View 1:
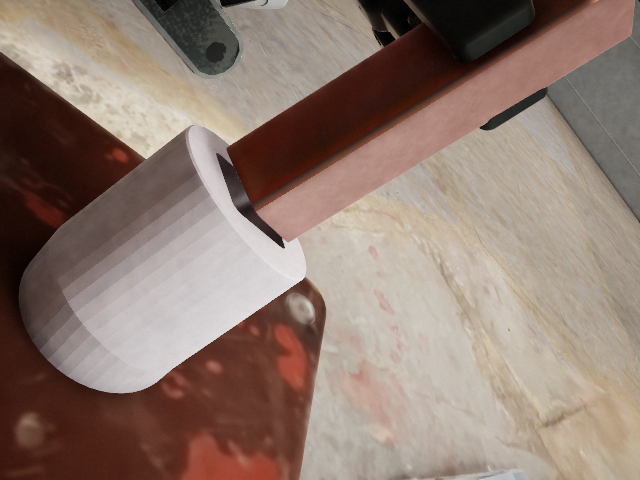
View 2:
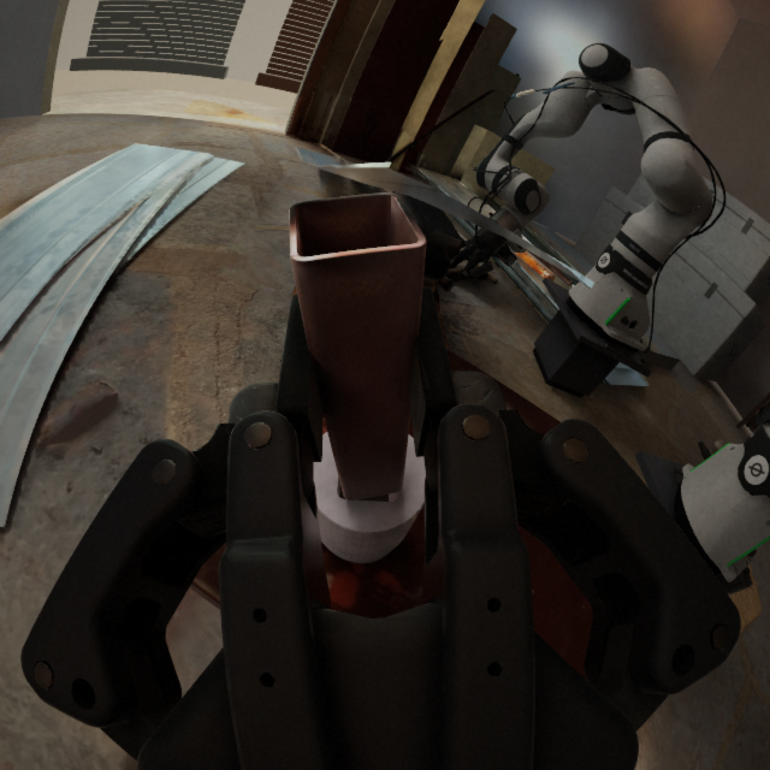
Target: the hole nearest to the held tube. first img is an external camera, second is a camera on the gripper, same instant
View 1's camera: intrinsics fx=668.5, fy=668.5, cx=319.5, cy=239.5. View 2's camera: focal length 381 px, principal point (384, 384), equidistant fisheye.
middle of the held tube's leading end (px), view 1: (257, 196)
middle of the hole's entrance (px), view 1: (250, 200)
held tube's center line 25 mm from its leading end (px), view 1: (333, 149)
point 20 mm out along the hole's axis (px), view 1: (307, 159)
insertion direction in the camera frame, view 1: [-0.80, 0.56, 0.21]
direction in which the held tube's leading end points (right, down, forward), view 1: [-0.85, 0.51, 0.13]
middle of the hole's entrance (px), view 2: (368, 472)
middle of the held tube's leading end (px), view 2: (368, 469)
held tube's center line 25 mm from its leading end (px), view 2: (366, 439)
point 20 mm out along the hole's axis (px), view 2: (372, 449)
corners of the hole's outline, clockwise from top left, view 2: (341, 443), (398, 447), (398, 502), (336, 498)
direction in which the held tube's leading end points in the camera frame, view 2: [0.00, 0.61, 0.79]
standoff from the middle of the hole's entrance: 2 mm
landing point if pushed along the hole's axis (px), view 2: (368, 471)
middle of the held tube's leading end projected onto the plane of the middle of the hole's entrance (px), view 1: (251, 201)

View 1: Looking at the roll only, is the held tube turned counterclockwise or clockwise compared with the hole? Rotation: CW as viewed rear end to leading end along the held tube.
counterclockwise

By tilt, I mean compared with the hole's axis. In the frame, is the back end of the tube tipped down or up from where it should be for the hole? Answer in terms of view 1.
down

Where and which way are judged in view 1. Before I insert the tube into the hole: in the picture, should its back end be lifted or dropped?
Lifted

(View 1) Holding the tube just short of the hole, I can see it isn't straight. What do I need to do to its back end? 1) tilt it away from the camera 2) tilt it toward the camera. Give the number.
2

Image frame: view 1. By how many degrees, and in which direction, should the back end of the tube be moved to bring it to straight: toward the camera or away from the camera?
4°, toward the camera

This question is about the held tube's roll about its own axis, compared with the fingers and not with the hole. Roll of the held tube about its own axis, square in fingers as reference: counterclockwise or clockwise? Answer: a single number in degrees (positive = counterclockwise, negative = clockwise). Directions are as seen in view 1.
8

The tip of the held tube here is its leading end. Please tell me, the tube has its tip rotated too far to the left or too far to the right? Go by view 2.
Too far to the right.

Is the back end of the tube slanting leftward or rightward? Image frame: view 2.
It slants leftward.
